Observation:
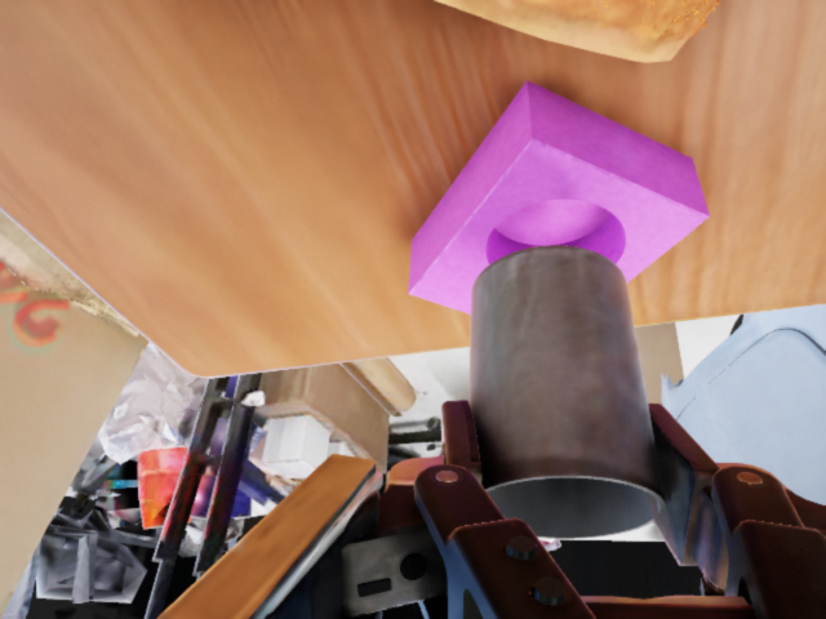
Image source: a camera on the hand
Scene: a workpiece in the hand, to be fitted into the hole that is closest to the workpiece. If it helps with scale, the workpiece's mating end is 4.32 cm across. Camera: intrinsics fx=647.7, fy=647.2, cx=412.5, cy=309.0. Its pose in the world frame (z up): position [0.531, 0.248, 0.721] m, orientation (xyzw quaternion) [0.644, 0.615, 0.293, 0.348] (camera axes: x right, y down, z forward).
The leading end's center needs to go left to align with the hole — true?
no
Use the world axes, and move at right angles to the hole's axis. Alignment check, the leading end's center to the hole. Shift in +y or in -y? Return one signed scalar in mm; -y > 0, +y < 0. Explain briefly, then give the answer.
Move right ≈ 3.4 mm, along [-0.16, 0.99, 0.00]
Move away from the camera ≈ 13.6 mm, along [0.99, 0.16, 0.00]
y: 3.4 × 0.99 + 13.6 × 0.16 = 5.5 mm
Answer: -5.5
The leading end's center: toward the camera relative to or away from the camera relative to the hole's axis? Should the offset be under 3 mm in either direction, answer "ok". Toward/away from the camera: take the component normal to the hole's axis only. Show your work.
Leading end at x=547, y=294, hole at x=554, y=248
Gap along the axis ≈ 28.2 mm
Pushed straight in, it lands at x=540, y=221
Its miss has a component of 29.0 px toward the camera
Scale that way ≈ 2.13 px/mm
Offset = 29.0 / 2.13 = 13.6 mm
Answer: toward
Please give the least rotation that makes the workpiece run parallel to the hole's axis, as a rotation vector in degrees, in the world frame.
[0, -1, 0]
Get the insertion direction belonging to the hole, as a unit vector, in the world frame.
[0.00, 0.00, -1.00]
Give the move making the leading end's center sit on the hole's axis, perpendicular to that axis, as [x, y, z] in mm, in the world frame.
[12.9, 5.5, 0.0]
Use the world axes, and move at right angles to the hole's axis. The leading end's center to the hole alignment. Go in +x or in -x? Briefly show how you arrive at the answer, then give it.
Move right ≈ 3.4 mm, along [-0.16, 0.99, 0.00]
Move away from the camera ≈ 13.6 mm, along [0.99, 0.16, 0.00]
x: 3.4 × -0.16 + 13.6 × 0.99 = 12.9 mm
Answer: +x
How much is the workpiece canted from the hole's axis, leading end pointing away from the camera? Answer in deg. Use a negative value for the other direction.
-1
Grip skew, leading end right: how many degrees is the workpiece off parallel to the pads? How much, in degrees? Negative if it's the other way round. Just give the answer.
3
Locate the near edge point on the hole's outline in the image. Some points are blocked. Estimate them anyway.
x=550, y=200
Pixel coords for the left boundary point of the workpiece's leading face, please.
x=471, y=300
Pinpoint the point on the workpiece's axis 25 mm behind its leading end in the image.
x=553, y=371
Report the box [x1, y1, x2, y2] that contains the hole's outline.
[485, 199, 626, 290]
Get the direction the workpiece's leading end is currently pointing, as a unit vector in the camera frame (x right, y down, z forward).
[0.06, -0.82, 0.57]
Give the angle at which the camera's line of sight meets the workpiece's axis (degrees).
54
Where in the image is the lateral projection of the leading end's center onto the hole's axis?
x=561, y=320
